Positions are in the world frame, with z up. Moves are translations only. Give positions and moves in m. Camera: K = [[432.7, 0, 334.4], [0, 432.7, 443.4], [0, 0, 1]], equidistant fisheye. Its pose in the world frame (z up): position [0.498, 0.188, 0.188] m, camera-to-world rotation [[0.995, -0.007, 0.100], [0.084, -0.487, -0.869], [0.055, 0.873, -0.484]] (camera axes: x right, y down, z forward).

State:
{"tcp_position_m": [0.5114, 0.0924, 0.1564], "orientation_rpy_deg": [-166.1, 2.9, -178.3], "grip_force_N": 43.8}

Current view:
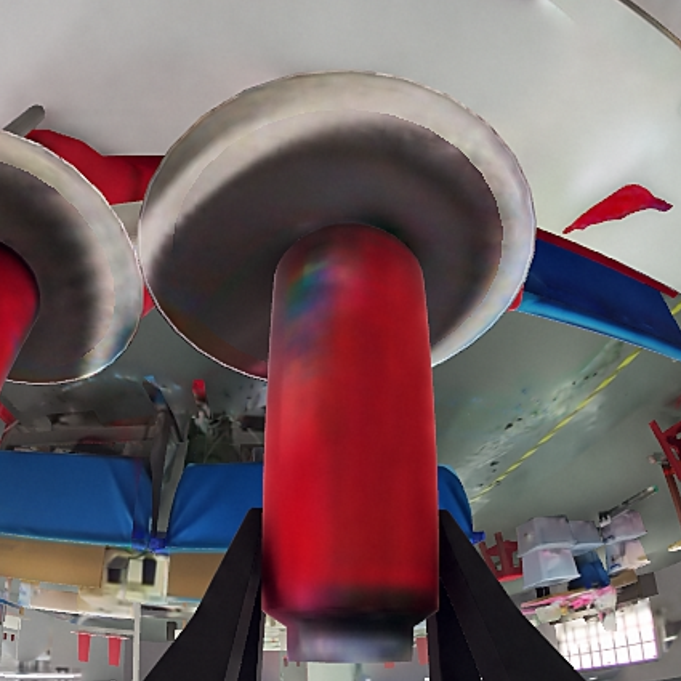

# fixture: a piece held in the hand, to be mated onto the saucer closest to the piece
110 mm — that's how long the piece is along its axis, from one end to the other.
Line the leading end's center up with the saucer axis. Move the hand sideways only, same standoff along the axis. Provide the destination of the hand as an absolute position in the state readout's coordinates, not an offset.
[0.5088, 0.0934, 0.1564]

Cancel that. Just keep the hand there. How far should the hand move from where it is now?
[0.0000, 0.0000, 0.0000]
